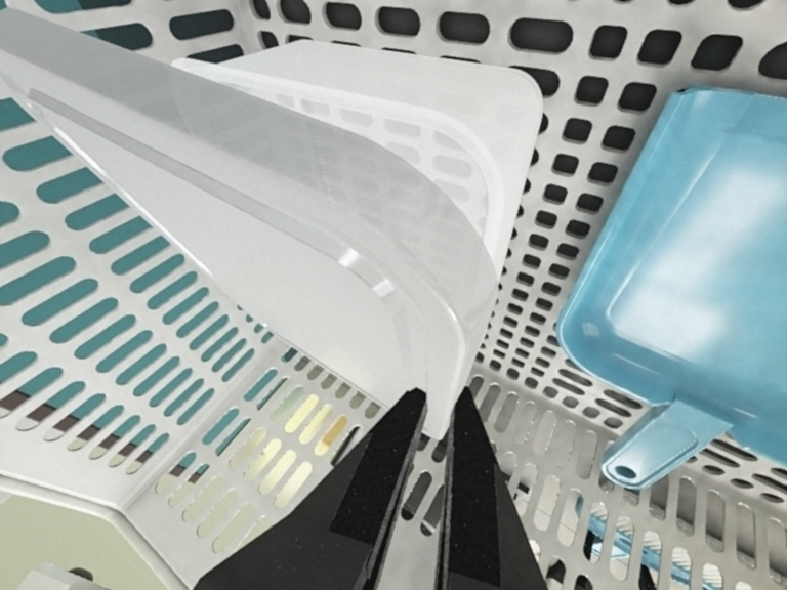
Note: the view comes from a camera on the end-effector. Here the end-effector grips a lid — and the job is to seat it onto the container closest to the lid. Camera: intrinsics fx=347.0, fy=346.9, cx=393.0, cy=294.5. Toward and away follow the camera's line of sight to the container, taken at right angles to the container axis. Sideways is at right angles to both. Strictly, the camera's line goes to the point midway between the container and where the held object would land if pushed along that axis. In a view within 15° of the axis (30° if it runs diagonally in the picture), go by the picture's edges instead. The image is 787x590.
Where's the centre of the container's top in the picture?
(341, 289)

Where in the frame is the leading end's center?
(307, 299)

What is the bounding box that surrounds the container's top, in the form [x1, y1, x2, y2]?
[145, 50, 524, 429]

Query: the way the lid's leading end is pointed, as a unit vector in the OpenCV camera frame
[0.54, -0.76, 0.35]

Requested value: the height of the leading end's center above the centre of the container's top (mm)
22.3

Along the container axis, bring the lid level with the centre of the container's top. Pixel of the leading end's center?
(338, 267)

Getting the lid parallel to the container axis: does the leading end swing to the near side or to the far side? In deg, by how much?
9° to the far side

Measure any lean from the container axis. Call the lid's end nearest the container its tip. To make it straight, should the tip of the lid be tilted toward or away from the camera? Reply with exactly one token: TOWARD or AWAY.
AWAY

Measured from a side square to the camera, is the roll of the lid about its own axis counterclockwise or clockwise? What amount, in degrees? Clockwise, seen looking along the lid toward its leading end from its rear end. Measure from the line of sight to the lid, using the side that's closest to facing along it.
31° counterclockwise

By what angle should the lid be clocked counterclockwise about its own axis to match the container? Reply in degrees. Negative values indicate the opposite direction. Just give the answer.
5

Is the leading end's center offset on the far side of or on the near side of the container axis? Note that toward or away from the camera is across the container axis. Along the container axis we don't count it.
Near side

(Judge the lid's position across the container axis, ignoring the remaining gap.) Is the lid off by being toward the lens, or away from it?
Toward the lens, 15.8 mm.

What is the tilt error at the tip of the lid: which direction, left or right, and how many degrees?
Left, 5°

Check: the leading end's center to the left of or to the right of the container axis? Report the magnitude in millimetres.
8.1 mm left

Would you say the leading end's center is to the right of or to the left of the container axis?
Left

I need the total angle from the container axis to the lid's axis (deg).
11
